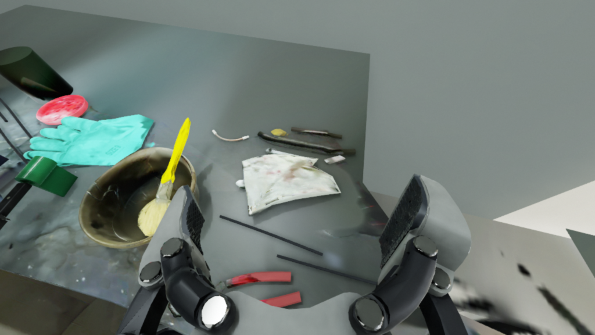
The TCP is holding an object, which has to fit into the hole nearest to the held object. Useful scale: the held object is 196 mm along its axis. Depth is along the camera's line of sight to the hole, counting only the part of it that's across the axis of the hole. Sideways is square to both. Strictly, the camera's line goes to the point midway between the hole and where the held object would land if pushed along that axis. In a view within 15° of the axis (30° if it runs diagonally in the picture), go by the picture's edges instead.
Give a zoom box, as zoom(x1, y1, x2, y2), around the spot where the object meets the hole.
zoom(0, 140, 100, 240)
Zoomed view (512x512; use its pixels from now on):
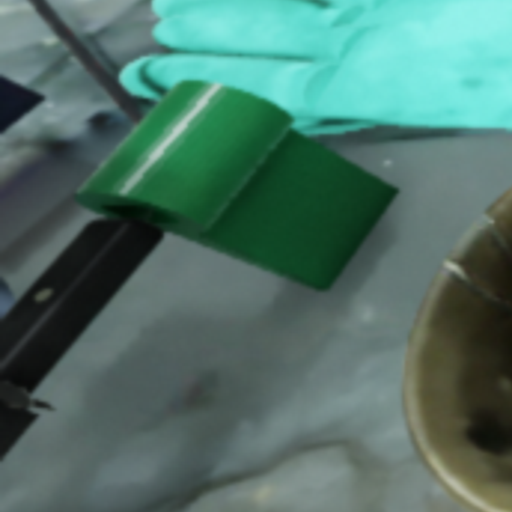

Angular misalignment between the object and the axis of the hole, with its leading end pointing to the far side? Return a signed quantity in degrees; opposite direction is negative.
1

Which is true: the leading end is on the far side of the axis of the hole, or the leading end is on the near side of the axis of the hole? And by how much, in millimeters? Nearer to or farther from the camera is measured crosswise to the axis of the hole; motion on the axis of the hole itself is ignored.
Can't tell exactly from this view: probably between 6.0 mm to the near side and 7.0 mm to the far side. A closer look or another angle would help.

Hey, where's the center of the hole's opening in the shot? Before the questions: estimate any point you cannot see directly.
x=141, y=214

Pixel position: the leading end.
x=133, y=222

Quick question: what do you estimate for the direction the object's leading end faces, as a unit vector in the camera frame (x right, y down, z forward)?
[0.00, -0.83, 0.56]

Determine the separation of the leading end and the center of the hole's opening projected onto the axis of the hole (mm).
3.0 mm

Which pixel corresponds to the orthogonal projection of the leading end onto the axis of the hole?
x=134, y=222

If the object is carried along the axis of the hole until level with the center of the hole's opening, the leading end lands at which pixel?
x=140, y=214

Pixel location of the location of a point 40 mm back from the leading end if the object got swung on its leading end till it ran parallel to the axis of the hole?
x=37, y=332
